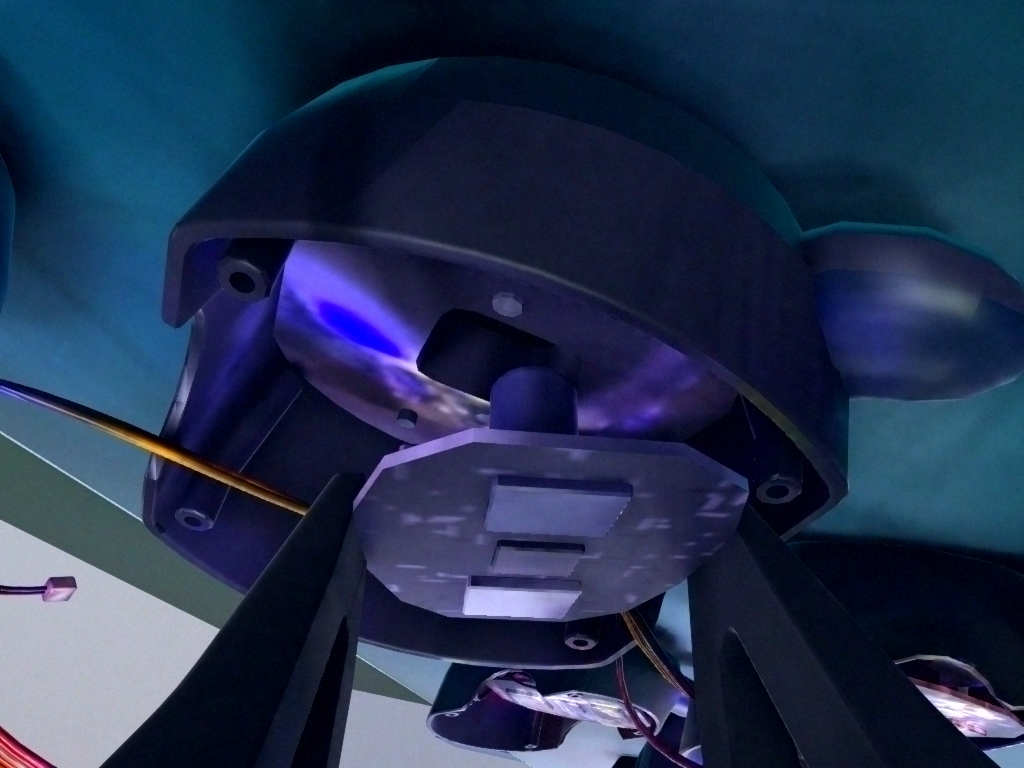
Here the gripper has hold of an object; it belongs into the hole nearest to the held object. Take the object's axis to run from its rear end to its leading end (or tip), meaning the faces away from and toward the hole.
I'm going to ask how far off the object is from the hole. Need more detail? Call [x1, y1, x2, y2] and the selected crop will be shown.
[310, 210, 710, 610]
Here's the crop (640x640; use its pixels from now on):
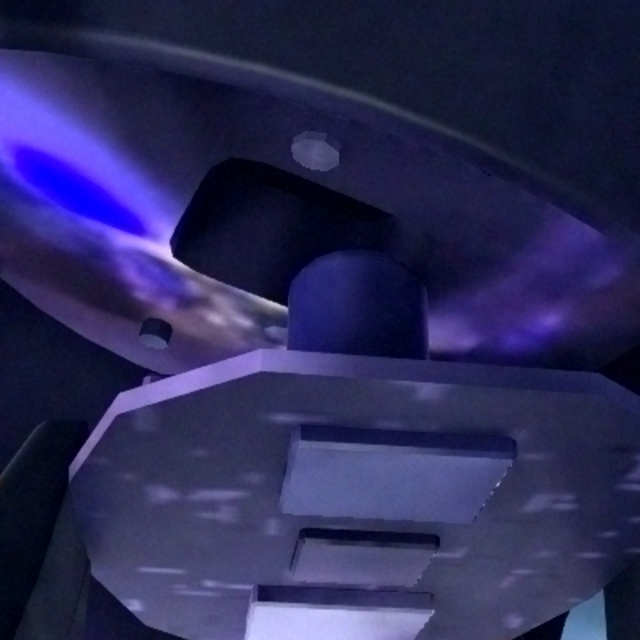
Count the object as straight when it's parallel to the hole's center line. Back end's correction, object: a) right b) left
b
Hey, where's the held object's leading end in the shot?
(357, 279)
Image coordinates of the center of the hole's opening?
(298, 249)
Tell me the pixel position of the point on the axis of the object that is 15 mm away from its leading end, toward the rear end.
(356, 440)
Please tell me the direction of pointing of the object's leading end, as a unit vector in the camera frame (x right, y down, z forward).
[0.02, -0.86, 0.51]
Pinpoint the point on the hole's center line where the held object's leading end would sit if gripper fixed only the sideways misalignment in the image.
(293, 267)
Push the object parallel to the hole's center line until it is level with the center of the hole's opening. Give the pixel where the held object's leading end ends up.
(361, 262)
